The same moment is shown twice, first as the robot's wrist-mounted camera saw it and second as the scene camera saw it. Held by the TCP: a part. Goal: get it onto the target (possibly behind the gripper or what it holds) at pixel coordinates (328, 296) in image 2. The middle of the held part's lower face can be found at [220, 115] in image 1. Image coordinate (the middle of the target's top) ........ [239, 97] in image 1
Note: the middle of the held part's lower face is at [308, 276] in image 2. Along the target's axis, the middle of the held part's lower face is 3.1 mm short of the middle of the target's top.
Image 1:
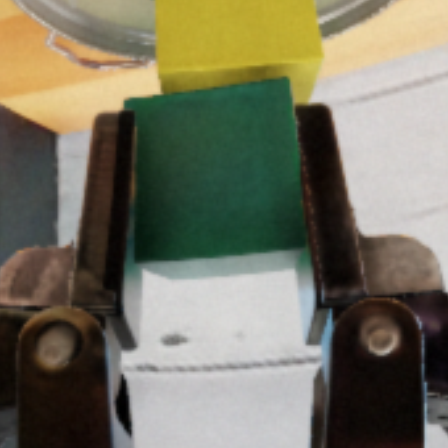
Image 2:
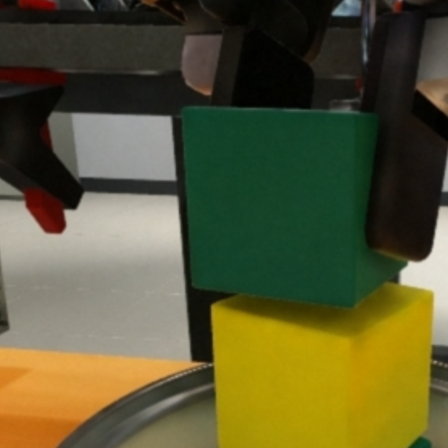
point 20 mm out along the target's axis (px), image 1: [248, 199]
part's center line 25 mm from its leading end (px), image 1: [228, 245]
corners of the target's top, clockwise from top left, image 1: [155, 72], [326, 59], [306, 116], [167, 127]
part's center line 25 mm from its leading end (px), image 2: [307, 135]
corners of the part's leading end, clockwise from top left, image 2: [190, 288], [276, 252], [409, 266], [353, 310]
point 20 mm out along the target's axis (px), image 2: [327, 185]
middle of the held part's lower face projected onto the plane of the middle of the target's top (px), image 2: [309, 293]
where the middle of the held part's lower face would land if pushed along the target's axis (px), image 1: [218, 100]

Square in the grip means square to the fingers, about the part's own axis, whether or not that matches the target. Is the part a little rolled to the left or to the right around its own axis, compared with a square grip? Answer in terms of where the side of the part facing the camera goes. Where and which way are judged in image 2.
right

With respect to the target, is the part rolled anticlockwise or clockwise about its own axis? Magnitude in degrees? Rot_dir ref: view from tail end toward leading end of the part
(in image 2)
anticlockwise, 11 degrees

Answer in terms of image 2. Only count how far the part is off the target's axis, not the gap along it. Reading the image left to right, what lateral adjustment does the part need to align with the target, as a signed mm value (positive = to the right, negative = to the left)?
+3.4 mm

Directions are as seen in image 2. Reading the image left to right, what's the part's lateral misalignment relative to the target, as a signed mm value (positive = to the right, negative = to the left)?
-3.4 mm

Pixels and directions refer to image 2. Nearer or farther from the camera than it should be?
farther

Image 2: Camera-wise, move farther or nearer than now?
Nearer

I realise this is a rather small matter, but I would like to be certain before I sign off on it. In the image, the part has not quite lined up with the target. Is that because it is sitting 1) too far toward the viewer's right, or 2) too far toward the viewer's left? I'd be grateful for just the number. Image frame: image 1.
2

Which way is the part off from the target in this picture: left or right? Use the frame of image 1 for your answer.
left

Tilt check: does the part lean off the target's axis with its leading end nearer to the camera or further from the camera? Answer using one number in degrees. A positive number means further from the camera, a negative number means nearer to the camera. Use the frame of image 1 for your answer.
1
